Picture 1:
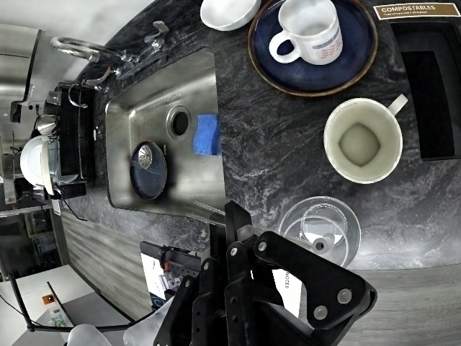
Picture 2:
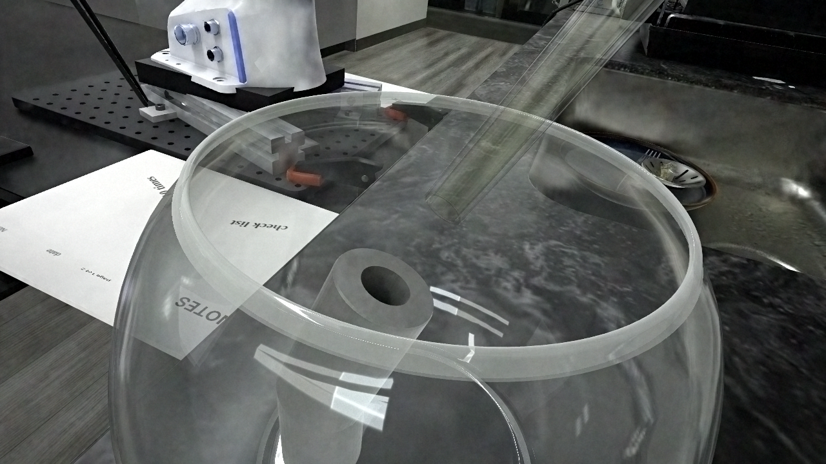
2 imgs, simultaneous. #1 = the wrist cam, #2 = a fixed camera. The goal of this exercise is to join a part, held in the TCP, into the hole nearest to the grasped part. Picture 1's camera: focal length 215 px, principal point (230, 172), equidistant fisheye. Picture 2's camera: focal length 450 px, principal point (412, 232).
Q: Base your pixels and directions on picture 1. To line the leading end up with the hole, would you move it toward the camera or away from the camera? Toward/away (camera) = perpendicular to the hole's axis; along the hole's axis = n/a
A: toward
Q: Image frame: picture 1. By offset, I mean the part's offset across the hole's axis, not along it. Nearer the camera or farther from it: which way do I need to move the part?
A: Nearer the camera.
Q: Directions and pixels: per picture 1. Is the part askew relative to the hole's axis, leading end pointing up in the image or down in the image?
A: down
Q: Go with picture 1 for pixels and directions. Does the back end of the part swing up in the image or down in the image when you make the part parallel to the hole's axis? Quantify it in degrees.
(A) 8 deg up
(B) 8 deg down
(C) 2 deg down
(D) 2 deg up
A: B
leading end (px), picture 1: (309, 245)
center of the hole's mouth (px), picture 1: (319, 246)
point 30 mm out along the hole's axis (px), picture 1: (313, 247)
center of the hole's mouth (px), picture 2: (386, 285)
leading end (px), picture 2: (443, 208)
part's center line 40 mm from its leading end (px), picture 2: (578, 51)
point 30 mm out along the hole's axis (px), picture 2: (453, 176)
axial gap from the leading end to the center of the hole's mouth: 19.0 mm
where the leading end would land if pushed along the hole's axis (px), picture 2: (404, 269)
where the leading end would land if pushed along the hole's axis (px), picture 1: (313, 245)
